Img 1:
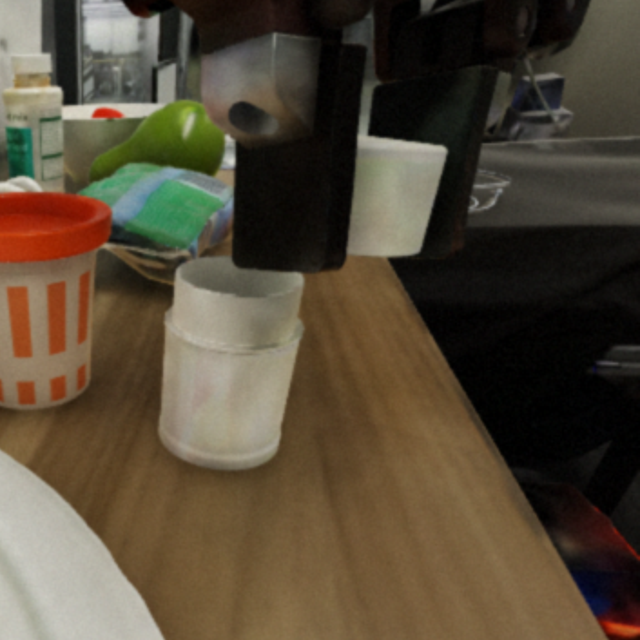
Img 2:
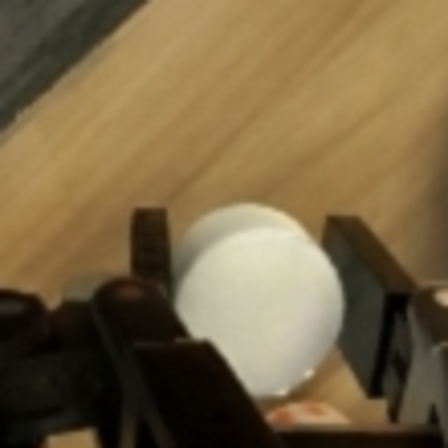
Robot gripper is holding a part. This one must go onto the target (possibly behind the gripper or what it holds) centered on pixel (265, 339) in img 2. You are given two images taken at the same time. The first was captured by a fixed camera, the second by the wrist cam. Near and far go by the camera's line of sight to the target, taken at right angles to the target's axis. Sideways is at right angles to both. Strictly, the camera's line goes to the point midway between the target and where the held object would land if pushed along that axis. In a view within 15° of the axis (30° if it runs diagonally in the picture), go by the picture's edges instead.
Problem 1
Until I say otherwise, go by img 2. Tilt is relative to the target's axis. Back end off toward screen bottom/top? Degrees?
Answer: Toward screen bottom, 3.1°
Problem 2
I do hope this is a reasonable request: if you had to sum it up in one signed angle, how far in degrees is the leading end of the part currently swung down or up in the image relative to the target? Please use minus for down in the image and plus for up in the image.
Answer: +3.1°
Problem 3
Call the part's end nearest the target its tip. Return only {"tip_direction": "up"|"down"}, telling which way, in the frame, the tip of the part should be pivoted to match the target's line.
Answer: {"tip_direction": "down"}
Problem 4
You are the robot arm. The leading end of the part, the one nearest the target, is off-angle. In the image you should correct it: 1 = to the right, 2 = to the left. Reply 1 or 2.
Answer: 2
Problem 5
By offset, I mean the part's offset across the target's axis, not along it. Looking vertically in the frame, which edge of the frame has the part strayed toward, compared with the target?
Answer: The top edge
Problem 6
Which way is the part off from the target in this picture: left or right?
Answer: left
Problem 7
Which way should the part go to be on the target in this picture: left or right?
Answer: right
